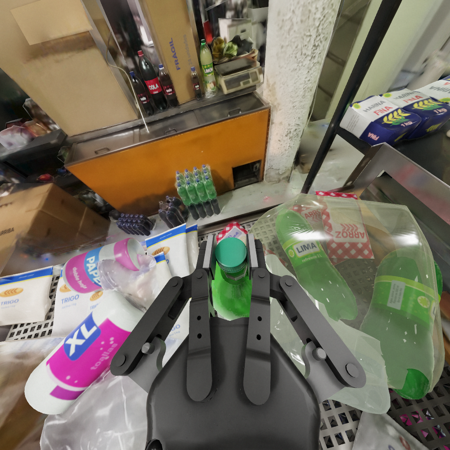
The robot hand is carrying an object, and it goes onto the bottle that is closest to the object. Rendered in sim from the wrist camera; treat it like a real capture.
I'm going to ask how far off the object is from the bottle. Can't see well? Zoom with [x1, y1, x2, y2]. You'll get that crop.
[190, 210, 290, 310]
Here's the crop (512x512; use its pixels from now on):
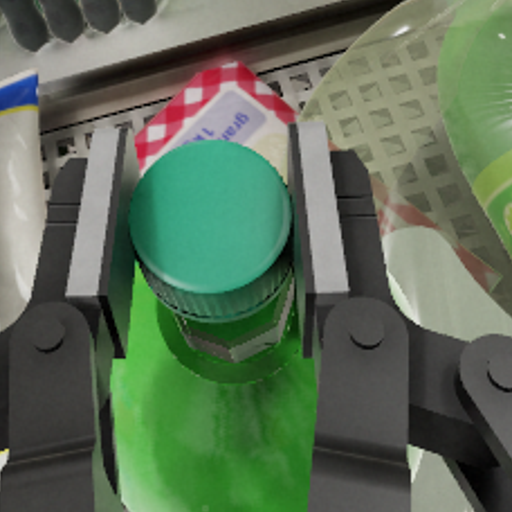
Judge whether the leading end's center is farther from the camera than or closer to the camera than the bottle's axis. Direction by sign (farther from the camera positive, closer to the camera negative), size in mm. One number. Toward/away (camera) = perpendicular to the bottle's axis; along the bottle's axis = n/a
7.0
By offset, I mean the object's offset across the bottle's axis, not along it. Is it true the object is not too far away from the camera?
No
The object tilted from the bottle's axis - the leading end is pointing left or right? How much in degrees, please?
Left, 1 degree
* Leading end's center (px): (216, 242)
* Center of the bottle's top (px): (226, 279)
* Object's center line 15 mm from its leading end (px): (209, 213)
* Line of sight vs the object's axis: 21 degrees
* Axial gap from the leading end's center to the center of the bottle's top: 2.3 mm
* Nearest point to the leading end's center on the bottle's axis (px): (225, 276)
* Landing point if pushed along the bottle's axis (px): (217, 246)
